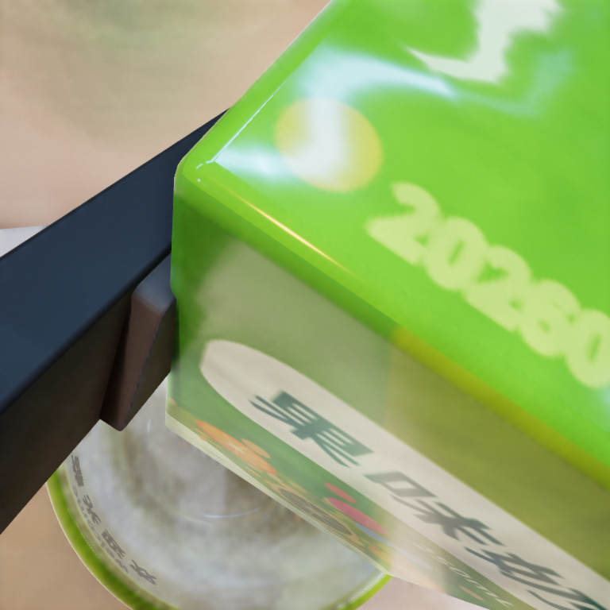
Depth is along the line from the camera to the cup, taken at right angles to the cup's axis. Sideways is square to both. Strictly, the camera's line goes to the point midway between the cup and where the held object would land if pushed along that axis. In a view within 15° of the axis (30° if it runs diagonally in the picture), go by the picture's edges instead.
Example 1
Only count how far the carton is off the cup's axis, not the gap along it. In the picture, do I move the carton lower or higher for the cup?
Move it higher in the picture.
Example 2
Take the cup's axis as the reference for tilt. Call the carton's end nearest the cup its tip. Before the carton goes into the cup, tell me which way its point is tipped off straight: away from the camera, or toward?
Away
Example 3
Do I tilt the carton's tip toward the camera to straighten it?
Yes.
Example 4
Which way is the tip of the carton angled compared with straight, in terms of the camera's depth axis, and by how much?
Away from the camera, 4.6°
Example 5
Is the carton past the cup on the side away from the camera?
Yes
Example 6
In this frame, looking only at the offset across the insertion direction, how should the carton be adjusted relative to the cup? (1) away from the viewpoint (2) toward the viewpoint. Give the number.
2
